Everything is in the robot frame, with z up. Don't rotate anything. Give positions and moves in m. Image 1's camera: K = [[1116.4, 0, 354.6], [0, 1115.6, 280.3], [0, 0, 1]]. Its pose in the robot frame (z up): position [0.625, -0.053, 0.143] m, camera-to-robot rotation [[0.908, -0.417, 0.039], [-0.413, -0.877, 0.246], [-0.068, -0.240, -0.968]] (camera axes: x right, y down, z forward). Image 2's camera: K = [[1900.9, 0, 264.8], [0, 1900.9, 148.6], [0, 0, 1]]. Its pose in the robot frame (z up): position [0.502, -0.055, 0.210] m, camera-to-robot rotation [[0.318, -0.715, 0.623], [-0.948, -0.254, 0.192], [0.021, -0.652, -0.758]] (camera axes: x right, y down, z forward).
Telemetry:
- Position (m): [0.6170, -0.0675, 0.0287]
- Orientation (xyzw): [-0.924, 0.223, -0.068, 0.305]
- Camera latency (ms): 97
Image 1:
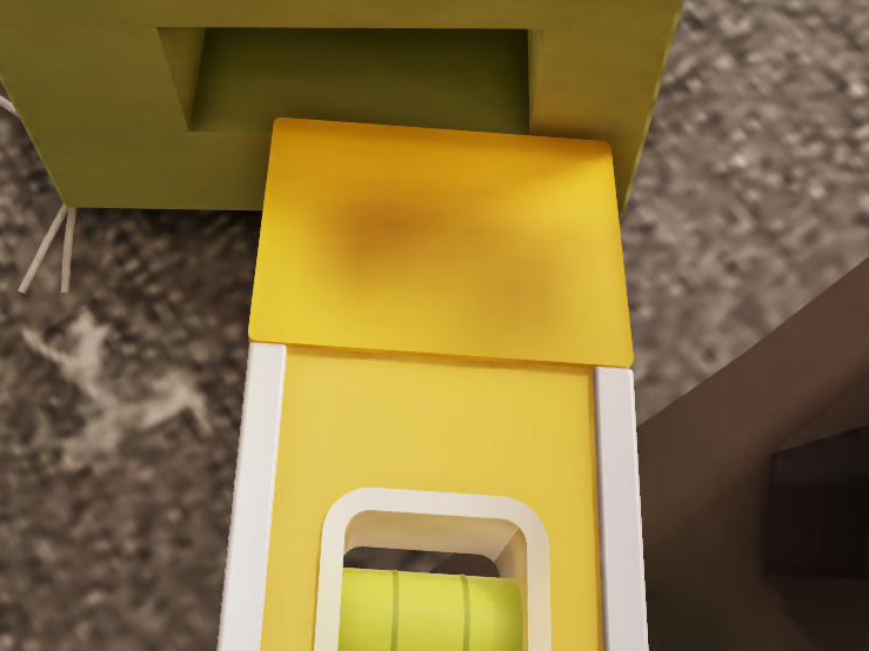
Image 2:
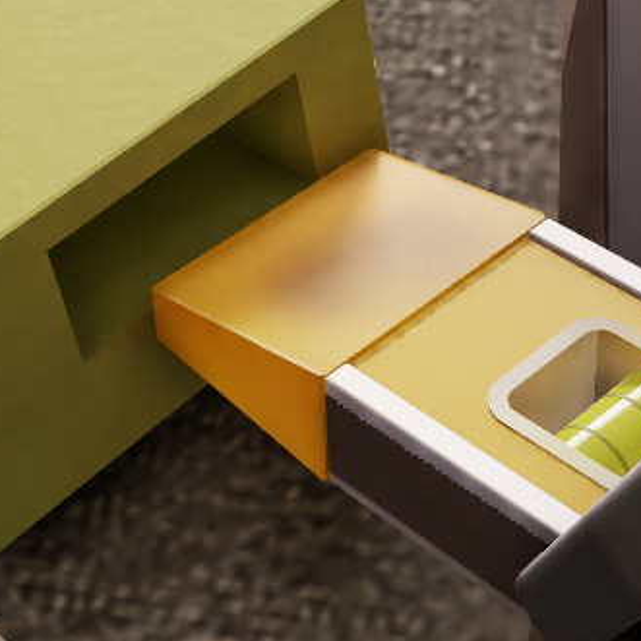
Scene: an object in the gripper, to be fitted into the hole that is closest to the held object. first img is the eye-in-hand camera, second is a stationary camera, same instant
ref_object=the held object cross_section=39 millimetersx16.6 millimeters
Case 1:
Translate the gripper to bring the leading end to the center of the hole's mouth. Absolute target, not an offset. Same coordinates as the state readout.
[0.6098, -0.0600, 0.0387]
